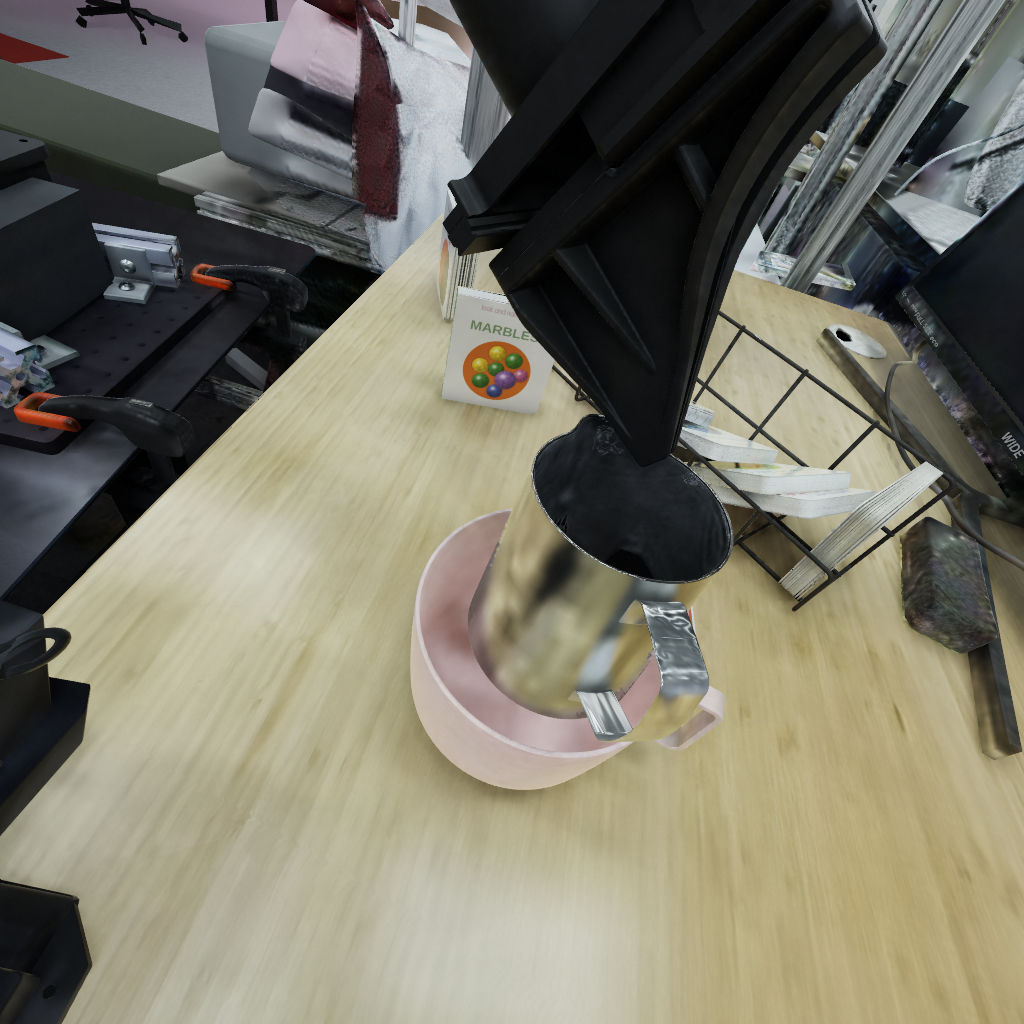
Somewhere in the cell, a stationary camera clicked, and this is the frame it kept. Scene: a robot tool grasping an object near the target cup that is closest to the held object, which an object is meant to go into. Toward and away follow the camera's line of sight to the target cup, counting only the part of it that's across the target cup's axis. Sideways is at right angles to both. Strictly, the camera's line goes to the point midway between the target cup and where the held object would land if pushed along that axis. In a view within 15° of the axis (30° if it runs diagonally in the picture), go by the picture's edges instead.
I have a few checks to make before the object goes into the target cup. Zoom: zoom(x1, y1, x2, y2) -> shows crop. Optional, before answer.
zoom(270, 280, 820, 830)
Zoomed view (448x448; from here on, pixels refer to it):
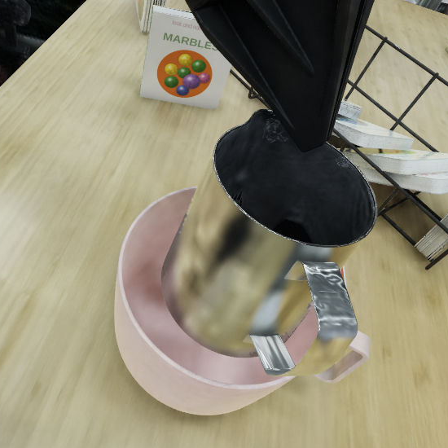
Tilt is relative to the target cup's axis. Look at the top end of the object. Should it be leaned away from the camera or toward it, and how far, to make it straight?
Toward the camera, 3.4 degrees
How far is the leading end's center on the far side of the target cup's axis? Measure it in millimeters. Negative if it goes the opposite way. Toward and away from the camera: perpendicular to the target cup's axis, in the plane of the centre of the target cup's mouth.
-14.0
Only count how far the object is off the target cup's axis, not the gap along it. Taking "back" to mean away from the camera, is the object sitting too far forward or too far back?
too far forward
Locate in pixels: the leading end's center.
(230, 288)
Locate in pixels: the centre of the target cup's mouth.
(230, 269)
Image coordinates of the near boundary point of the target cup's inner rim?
(174, 362)
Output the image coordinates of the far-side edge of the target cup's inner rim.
(270, 204)
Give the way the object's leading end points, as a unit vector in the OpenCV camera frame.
[-0.25, 0.68, 0.69]
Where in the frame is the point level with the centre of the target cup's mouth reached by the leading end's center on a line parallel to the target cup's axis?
(227, 292)
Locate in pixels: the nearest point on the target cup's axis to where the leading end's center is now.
(233, 264)
